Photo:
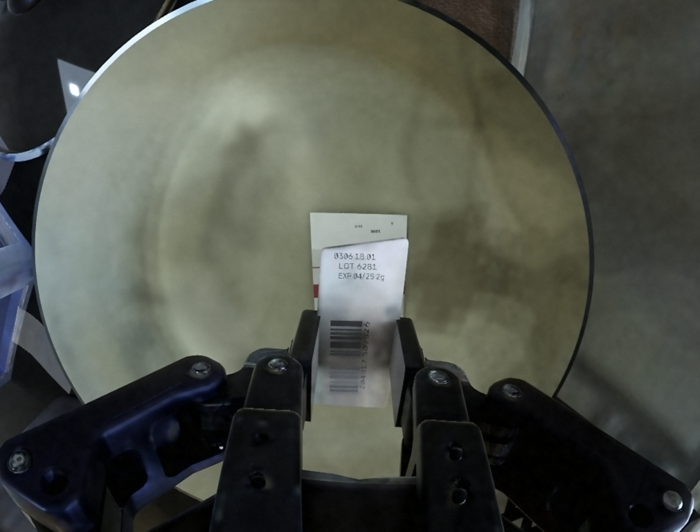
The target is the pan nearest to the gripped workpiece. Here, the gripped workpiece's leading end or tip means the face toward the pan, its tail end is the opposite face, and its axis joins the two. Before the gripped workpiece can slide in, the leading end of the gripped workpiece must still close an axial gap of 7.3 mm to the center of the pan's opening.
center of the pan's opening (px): (281, 332)
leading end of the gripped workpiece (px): (355, 331)
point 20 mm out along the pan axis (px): (271, 357)
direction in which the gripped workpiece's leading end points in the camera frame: [-0.02, -0.35, 0.94]
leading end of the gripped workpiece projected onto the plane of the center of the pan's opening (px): (354, 322)
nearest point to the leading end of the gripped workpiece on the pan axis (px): (278, 340)
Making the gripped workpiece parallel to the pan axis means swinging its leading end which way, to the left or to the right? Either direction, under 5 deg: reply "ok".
ok
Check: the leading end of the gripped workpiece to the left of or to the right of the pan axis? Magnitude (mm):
27.1 mm right
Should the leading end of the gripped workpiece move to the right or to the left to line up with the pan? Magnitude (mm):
27.1 mm left
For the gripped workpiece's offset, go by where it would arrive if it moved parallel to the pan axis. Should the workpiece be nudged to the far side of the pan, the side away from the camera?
Yes
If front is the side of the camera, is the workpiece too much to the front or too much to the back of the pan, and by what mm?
Too much to the front, 9.6 mm.
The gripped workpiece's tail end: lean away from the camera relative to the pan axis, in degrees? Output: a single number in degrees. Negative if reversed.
5
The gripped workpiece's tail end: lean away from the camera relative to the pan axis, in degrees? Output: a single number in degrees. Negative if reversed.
5
